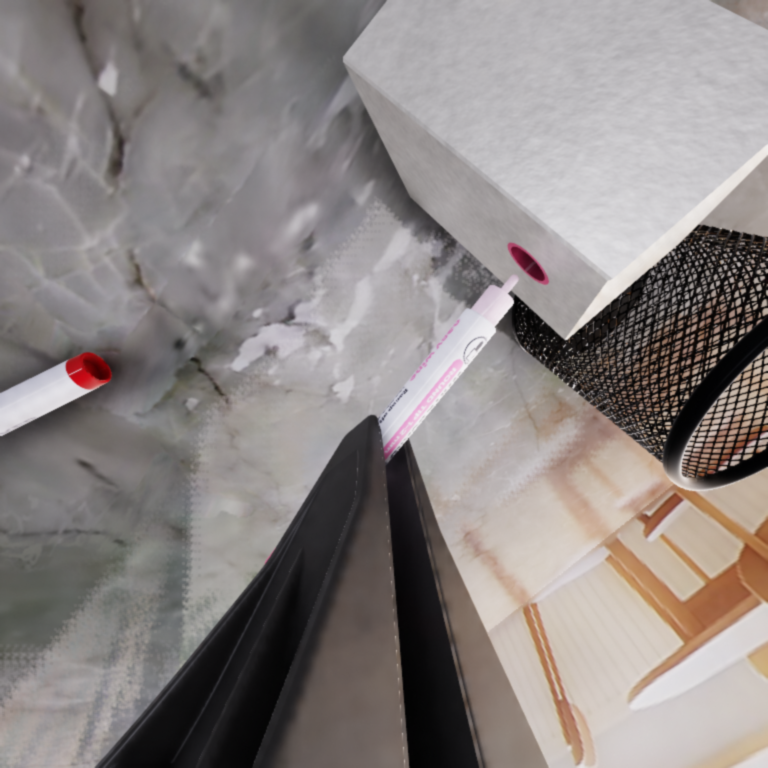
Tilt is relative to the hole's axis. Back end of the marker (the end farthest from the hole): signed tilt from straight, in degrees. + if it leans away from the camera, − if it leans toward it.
-6°
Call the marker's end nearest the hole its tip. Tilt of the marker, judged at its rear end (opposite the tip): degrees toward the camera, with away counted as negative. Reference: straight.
6°
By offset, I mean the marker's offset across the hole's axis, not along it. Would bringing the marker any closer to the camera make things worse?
No
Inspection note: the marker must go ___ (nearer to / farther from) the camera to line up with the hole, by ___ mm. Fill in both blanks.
Nearer to, 2 mm
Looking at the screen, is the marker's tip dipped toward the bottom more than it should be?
No
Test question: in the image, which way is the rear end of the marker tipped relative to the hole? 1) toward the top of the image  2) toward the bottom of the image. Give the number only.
2
